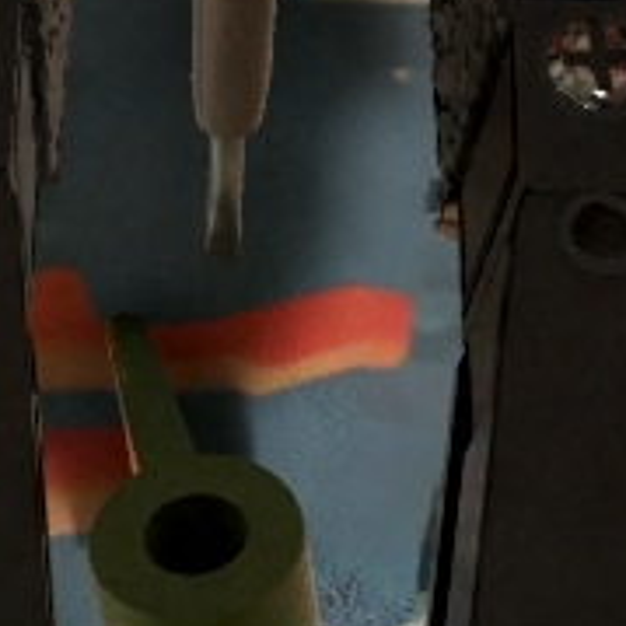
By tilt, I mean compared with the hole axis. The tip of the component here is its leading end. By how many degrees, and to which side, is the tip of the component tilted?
9° to the left

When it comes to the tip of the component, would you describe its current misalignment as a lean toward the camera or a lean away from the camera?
Away

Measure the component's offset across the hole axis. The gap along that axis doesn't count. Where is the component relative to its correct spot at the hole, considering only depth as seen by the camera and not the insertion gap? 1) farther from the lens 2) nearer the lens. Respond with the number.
1

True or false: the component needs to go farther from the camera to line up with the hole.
False

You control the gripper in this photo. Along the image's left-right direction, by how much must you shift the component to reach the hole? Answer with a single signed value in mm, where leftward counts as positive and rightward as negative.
+6.3 mm
